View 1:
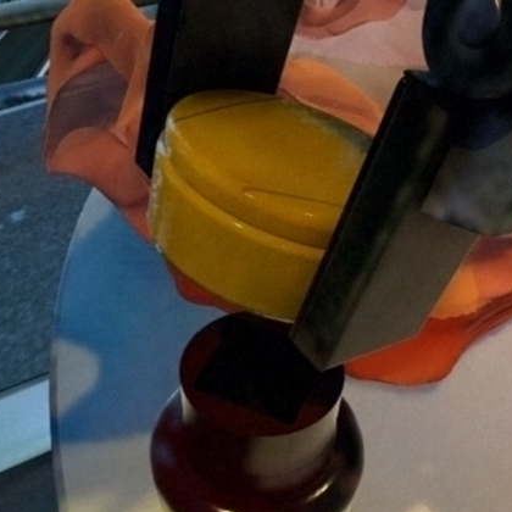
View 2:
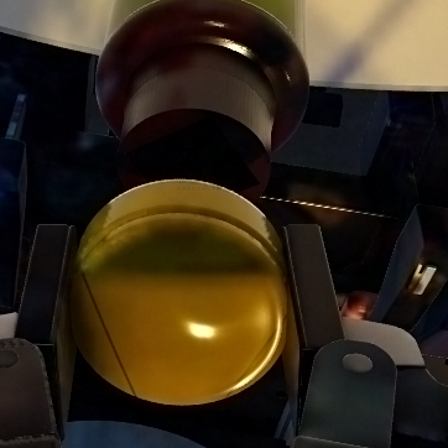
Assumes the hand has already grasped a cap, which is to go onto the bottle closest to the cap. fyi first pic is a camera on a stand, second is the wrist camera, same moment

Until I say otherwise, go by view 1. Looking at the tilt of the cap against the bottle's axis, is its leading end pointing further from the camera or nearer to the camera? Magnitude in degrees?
7 degrees nearer
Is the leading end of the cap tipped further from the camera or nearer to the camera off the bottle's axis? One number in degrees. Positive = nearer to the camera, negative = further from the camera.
7
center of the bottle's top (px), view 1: [263, 367]
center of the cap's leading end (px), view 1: [271, 241]
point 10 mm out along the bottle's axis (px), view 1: [264, 332]
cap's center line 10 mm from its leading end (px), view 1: [291, 186]
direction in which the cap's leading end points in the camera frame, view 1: [-0.30, 0.71, 0.63]
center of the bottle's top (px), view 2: [192, 168]
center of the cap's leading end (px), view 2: [179, 272]
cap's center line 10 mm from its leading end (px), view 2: [179, 301]
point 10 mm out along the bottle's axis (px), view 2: [189, 200]
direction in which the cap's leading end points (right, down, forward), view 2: [0.10, -0.46, 0.88]
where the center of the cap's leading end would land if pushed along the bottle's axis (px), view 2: [190, 166]
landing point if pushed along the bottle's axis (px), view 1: [264, 365]
